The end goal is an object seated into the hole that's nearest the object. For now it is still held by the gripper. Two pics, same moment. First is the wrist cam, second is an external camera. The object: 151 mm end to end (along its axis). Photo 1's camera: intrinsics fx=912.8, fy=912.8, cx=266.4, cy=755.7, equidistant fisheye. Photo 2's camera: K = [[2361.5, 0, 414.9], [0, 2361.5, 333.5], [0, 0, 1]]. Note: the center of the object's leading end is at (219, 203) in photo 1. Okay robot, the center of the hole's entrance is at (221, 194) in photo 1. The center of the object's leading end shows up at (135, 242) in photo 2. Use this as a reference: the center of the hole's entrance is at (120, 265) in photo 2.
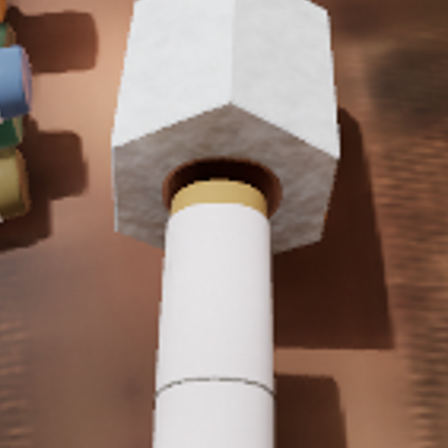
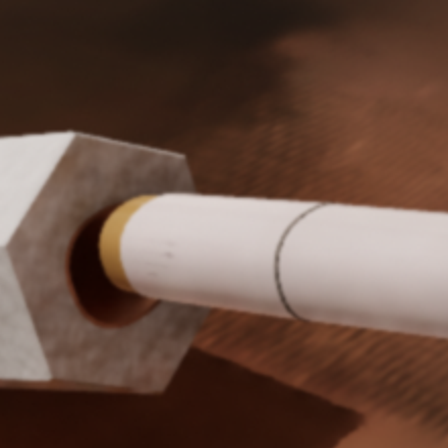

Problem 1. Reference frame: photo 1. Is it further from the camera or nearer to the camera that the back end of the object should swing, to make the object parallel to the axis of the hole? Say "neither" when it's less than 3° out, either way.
Nearer
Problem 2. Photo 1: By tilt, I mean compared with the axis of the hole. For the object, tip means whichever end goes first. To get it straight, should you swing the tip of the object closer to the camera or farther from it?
farther
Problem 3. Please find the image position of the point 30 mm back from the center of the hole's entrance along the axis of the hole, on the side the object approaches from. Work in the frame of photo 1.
(217, 334)
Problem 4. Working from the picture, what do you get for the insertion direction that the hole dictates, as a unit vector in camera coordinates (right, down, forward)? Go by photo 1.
[0.00, -0.98, 0.20]
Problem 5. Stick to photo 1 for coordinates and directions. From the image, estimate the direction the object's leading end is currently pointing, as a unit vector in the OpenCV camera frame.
[0.00, -1.00, 0.10]
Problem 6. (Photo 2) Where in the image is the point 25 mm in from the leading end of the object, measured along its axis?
(261, 255)
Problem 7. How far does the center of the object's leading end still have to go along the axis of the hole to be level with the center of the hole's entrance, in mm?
5.9 mm
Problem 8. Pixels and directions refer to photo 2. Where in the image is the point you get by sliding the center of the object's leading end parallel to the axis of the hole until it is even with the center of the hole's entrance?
(109, 243)
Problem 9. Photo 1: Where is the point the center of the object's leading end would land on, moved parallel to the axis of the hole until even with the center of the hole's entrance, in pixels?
(220, 178)
